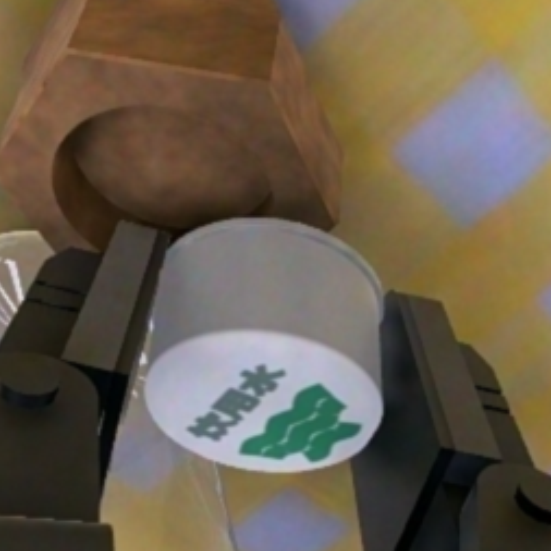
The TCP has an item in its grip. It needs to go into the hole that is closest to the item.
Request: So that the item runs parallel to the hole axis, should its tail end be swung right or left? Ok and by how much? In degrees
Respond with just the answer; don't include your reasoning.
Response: 0.0°
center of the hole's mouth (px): (162, 198)
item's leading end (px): (268, 300)
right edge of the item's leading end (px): (379, 322)
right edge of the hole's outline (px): (272, 220)
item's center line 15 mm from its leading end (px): (256, 390)
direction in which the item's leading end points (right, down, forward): [0.09, -0.77, 0.63]
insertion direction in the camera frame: [0.09, -0.76, 0.65]
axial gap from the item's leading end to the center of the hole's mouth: 15 mm
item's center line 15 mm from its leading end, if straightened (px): (256, 389)
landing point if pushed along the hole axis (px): (278, 222)
